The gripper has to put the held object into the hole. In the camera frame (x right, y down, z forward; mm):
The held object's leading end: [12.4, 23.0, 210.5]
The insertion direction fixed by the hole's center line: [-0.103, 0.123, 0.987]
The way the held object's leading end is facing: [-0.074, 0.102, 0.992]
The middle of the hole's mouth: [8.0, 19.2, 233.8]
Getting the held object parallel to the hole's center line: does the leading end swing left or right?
left
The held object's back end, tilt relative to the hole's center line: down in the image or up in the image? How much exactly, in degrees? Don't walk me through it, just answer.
down, 1°
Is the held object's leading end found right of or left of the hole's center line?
right
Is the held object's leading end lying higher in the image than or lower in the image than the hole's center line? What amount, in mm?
lower, 6.7 mm
